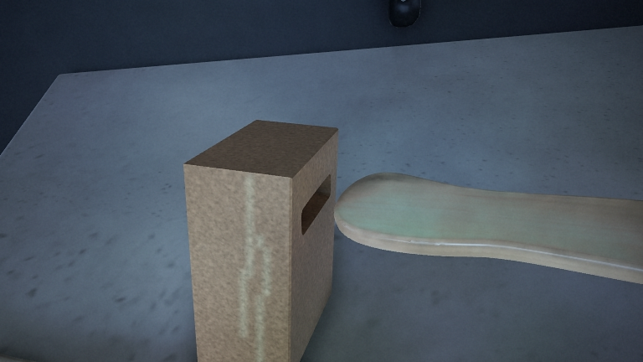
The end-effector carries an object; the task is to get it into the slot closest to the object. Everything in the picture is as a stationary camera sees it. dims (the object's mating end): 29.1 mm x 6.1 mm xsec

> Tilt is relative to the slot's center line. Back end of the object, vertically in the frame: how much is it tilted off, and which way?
2°, up

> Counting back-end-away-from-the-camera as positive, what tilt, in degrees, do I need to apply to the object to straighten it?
16 degrees

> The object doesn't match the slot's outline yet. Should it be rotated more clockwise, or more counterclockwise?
It should be rotated more clockwise.

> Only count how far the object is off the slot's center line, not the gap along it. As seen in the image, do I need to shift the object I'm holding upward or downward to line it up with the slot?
downward

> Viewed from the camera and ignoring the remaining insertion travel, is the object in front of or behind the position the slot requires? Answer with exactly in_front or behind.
behind
